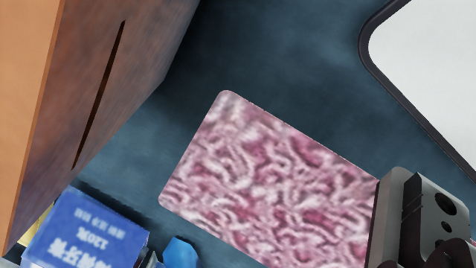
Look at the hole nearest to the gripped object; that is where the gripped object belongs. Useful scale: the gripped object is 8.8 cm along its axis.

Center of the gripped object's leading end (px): [185, 150]
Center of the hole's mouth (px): [96, 103]
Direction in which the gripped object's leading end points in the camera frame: [-0.85, -0.52, -0.05]
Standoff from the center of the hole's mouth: 27.7 mm
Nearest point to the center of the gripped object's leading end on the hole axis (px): [180, 155]
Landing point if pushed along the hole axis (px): [108, 102]
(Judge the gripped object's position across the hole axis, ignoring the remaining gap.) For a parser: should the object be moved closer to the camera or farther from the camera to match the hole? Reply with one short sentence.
It should be moved closer to the camera.
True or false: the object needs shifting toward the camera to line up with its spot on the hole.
True
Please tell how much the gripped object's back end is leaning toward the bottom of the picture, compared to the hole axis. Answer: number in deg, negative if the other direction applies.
0
